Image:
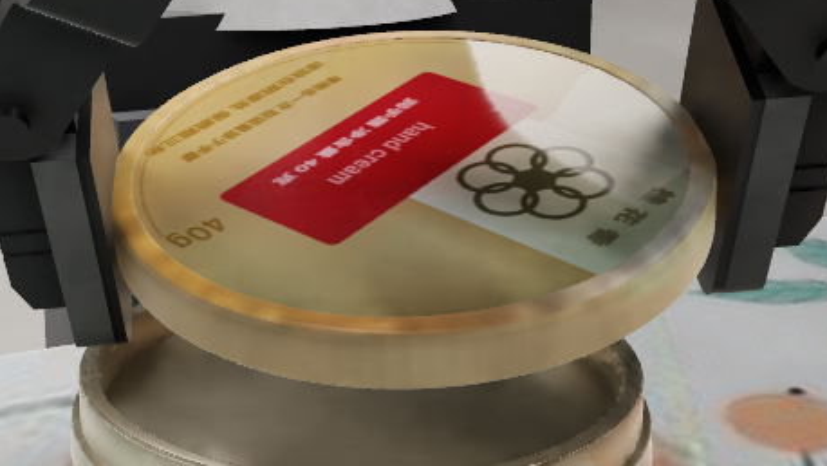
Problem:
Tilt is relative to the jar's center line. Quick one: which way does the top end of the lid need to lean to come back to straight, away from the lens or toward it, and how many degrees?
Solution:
Away from the lens, 14°

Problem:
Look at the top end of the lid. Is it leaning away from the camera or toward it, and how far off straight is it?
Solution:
Toward the camera, 14 degrees

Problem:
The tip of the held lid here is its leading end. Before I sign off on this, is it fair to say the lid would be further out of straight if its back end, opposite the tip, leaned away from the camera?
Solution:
No

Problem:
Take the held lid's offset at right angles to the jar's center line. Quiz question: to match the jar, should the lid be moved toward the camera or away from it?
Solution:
Toward it

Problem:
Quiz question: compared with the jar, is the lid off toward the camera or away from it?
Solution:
Away from it

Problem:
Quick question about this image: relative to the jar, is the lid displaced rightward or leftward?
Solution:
It's displaced rightward.

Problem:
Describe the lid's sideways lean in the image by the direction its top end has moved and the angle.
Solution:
Left, 3°

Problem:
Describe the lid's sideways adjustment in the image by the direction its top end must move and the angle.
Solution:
Right, 3°
